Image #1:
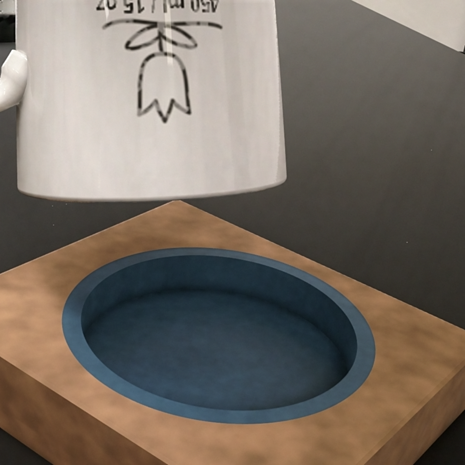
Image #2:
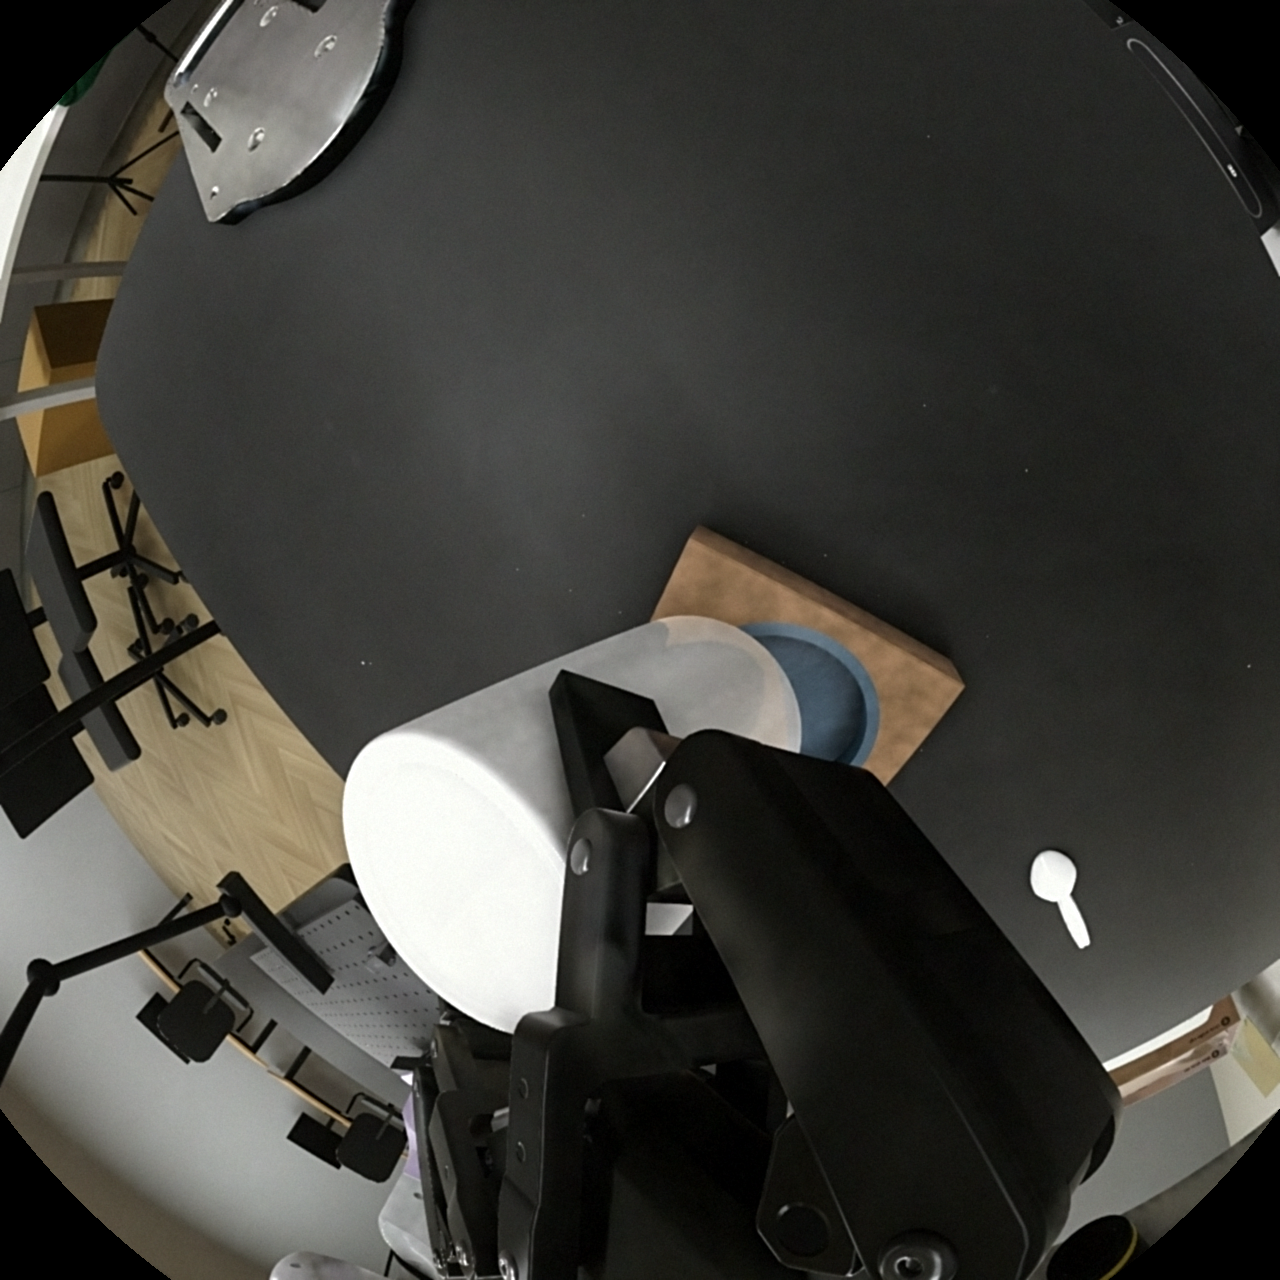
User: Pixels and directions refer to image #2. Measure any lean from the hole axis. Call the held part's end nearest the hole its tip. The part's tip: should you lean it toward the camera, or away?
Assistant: toward
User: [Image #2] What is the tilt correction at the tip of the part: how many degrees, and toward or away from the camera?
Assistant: 14° toward the camera
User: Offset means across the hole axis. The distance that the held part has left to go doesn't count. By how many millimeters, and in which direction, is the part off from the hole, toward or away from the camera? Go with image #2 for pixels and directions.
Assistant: 15.2 mm toward the camera
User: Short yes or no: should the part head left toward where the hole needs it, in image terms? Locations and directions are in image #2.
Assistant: No
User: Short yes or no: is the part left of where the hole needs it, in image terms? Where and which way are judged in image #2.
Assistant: Yes
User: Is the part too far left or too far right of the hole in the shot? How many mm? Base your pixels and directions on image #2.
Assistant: Left, 31.8 mm
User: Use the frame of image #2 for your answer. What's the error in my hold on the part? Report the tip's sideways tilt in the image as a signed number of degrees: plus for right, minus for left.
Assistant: 13°
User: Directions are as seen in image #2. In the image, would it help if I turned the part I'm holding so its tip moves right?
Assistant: No
